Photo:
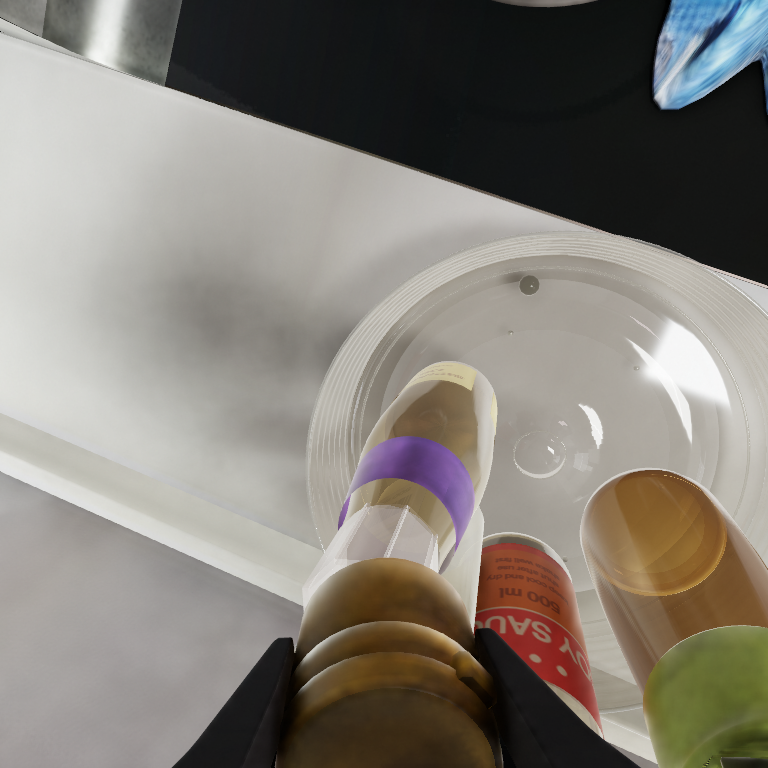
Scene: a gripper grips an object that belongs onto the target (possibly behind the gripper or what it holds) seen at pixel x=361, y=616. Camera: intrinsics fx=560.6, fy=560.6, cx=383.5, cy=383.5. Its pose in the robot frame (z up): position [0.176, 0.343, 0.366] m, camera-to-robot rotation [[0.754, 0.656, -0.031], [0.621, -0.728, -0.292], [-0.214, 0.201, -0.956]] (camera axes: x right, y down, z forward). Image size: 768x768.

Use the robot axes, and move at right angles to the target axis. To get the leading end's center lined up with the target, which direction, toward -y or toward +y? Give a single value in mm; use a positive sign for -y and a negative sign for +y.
6
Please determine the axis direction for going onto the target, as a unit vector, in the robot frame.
[0.00, 0.00, -1.00]
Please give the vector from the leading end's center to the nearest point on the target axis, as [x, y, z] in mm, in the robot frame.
[-3.8, -6.5, 0.0]
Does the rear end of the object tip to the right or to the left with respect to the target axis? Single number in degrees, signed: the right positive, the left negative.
13
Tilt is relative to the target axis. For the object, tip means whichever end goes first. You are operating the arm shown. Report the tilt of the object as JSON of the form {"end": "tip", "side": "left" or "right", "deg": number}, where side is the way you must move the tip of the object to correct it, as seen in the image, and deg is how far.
{"end": "tip", "side": "right", "deg": 13}
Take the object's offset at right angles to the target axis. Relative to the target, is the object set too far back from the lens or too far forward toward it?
Too far forward toward the lens, 5 mm.
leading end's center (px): [385, 631]
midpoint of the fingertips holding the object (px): [385, 659]
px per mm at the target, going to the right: 4.6
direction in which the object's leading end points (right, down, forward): [-0.02, -0.22, 0.98]
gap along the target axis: 7 mm
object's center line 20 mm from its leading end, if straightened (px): [360, 706]
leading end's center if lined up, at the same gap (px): [351, 638]
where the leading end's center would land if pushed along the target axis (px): [392, 610]
